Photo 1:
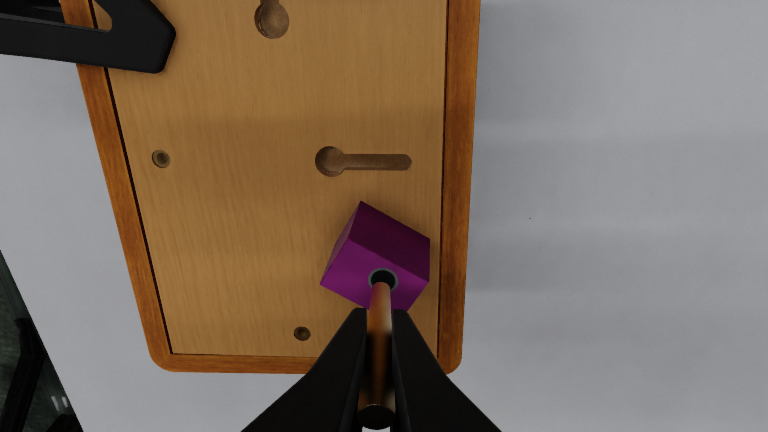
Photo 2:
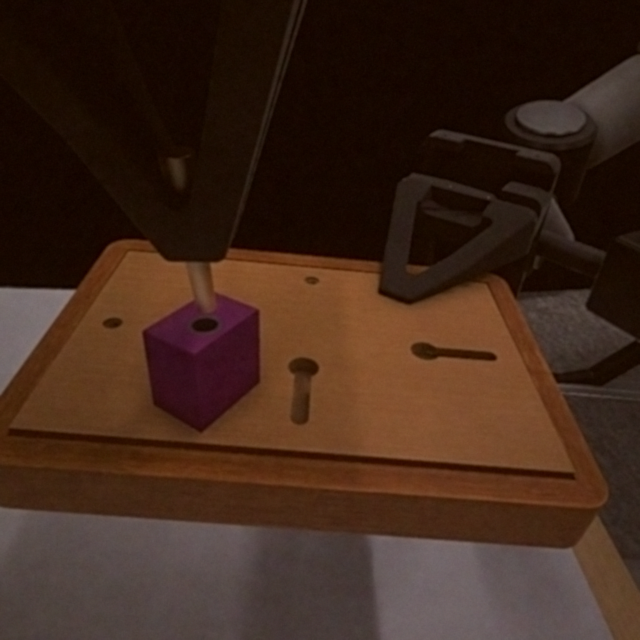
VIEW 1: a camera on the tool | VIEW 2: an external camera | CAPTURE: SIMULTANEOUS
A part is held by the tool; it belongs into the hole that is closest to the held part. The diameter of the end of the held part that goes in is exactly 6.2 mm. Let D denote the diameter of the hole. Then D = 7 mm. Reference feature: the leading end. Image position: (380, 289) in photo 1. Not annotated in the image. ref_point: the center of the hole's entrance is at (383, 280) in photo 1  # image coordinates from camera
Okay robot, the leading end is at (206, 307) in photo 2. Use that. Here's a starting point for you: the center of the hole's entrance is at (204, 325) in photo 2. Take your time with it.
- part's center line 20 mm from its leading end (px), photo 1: (378, 342)
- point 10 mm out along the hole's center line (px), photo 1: (379, 301)
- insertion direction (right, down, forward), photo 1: [0.09, -0.42, 0.90]
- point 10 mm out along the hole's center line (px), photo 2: (202, 292)
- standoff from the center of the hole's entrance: 5.5 mm
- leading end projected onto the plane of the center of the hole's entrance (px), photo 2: (207, 324)
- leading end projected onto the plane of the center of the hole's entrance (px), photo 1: (382, 278)
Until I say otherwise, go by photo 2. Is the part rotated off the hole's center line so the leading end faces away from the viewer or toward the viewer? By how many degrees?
away, 3°
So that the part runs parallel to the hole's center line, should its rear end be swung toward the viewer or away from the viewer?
away
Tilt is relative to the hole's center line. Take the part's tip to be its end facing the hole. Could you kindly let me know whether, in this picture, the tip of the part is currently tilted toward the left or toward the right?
The tip is tilted toward the right.
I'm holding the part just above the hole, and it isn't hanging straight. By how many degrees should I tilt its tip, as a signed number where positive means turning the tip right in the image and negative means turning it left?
-6°
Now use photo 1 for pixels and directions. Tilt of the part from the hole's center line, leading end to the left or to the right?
left
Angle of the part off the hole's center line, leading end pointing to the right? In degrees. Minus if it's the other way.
-5
